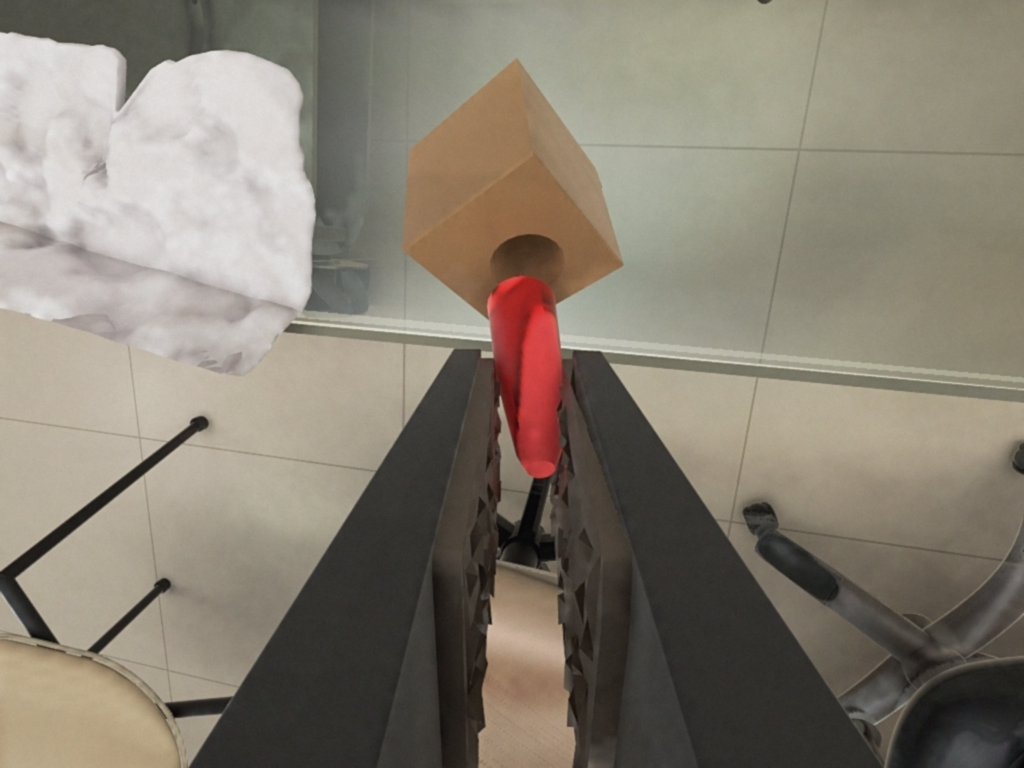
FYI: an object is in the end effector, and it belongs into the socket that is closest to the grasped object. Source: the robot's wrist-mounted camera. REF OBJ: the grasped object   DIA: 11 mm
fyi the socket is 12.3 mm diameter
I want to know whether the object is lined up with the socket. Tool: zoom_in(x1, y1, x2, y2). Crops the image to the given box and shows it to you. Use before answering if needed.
zoom_in(300, 120, 710, 530)
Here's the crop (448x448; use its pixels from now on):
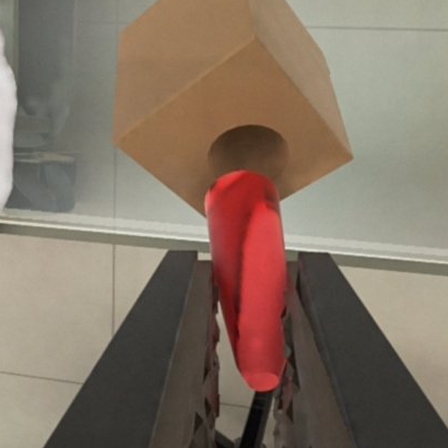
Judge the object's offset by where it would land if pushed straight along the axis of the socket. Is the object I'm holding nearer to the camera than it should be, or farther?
It's farther than it should be.
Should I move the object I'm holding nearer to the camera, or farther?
I should move it nearer.
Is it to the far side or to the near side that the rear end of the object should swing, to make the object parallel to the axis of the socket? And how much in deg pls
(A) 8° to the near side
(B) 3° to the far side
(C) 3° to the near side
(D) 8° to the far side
D
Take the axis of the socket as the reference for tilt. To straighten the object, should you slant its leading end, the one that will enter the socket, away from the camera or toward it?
toward
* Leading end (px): (242, 202)
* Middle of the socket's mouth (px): (248, 158)
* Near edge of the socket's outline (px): (244, 124)
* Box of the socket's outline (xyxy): [206, 124, 289, 189]
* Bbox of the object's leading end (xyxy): [204, 170, 279, 230]
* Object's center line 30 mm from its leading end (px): (261, 366)
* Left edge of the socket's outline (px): (207, 164)
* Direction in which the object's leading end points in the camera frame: [-0.06, -0.72, 0.70]
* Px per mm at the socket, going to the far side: 5.1
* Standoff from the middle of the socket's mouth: 0.6 cm
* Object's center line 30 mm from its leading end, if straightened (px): (262, 384)
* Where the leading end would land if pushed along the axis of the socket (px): (239, 175)
